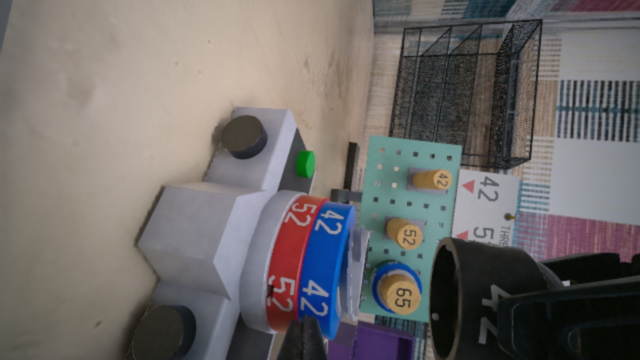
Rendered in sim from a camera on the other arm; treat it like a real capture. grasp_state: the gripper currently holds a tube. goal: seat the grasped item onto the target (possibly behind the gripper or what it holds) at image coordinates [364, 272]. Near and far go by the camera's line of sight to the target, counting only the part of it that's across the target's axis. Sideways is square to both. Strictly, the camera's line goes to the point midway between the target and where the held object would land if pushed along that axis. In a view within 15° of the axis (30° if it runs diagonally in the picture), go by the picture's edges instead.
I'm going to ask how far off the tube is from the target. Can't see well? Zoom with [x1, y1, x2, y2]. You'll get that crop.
[340, 170, 530, 360]
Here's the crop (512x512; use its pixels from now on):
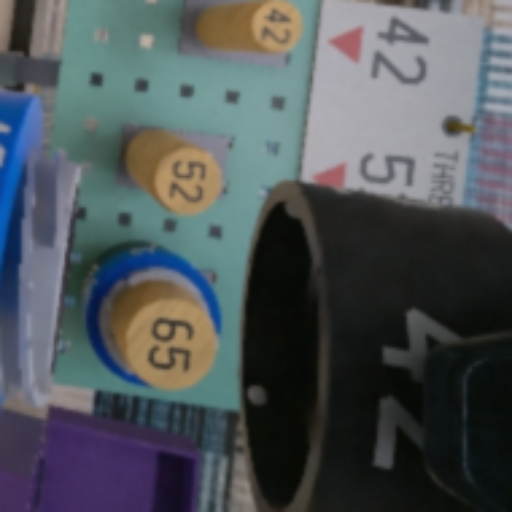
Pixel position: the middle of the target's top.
(65, 275)
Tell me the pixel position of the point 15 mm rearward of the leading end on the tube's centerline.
(381, 366)
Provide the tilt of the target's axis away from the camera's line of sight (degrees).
88.1 deg
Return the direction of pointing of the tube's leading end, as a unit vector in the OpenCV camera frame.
[-0.97, -0.12, 0.23]
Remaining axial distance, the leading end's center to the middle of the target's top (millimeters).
32.2 mm
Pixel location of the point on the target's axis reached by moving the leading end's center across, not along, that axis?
(266, 317)
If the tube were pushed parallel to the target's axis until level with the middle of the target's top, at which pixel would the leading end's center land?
(61, 297)
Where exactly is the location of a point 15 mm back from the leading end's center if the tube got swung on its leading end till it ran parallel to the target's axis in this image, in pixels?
(381, 367)
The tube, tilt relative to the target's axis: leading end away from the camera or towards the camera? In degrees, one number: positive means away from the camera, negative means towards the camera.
-0.7
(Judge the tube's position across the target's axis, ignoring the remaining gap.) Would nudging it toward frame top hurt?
No
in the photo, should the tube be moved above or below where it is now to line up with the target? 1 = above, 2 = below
1
